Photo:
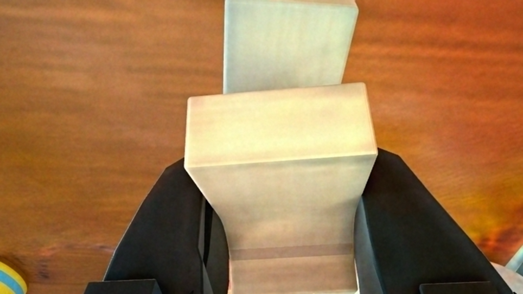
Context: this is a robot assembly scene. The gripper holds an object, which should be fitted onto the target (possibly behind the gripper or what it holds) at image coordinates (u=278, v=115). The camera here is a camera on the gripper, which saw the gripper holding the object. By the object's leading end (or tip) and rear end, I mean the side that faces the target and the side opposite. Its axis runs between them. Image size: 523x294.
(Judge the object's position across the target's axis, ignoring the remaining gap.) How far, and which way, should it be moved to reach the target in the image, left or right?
0.8 mm left
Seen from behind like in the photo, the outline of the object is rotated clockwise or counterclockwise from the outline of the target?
counterclockwise
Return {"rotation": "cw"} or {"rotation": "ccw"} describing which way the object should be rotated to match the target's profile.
{"rotation": "cw"}
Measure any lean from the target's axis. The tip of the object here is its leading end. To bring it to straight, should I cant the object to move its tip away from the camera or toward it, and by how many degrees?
Tip away from the camera, 23°
